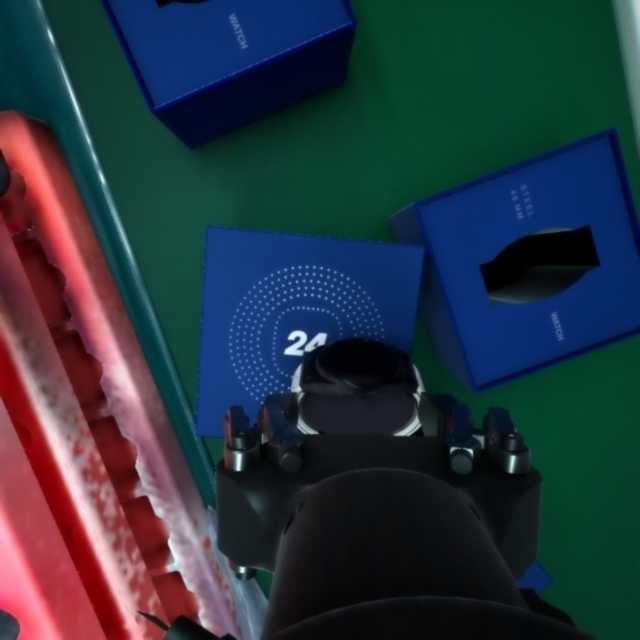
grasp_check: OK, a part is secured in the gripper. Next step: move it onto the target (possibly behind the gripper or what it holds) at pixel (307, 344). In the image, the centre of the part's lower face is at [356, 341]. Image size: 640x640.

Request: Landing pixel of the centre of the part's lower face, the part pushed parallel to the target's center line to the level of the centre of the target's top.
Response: [354, 338]
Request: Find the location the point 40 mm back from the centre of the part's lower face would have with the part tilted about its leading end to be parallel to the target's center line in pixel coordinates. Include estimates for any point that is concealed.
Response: [366, 358]
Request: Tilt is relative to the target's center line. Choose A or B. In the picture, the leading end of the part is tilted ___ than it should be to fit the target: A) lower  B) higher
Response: B
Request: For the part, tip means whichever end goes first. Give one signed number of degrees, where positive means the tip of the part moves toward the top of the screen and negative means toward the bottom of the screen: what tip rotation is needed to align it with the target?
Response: -20
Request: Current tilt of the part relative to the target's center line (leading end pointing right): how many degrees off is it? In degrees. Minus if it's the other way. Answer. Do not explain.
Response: 4
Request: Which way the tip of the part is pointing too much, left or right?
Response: It points too much to the right.
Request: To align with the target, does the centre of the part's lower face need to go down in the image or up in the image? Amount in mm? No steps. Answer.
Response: Down, 3 mm
